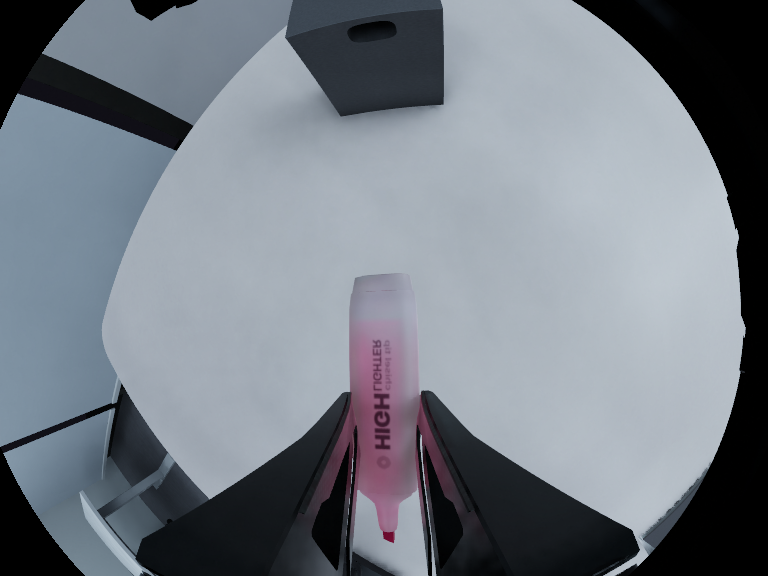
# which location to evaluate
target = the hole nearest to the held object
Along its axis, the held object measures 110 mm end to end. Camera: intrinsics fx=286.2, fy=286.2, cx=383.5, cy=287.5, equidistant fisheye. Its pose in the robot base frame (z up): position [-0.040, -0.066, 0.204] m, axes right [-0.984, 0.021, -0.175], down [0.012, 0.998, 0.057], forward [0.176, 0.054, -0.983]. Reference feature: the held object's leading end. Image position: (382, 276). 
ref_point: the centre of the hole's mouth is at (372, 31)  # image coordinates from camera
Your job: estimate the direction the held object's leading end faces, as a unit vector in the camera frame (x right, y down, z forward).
[-0.02, -0.98, 0.17]
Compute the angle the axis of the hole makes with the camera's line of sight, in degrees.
41.5
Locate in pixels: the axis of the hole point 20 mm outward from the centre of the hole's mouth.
(373, 55)
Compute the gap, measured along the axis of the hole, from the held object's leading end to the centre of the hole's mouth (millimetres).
133.0
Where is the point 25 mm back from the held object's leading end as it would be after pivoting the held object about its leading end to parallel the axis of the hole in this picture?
(385, 343)
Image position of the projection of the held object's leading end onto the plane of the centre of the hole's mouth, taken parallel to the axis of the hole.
(370, 15)
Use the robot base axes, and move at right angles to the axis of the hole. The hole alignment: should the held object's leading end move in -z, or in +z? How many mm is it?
12.9 mm -z
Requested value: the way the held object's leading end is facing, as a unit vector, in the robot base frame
[0.04, -0.97, -0.22]
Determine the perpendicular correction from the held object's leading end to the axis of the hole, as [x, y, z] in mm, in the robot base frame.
[1.9, 0.1, -12.9]
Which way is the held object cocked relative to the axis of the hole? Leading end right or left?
right
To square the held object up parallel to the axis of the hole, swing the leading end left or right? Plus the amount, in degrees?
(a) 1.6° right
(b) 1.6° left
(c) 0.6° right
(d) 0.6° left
b
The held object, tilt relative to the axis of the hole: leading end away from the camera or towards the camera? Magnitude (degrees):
12.9° away
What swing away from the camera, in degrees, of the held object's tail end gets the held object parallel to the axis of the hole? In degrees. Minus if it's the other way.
12.9
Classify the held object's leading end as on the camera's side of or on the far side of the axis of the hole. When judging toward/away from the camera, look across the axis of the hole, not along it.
camera's side
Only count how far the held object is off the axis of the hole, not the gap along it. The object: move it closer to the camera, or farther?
Farther
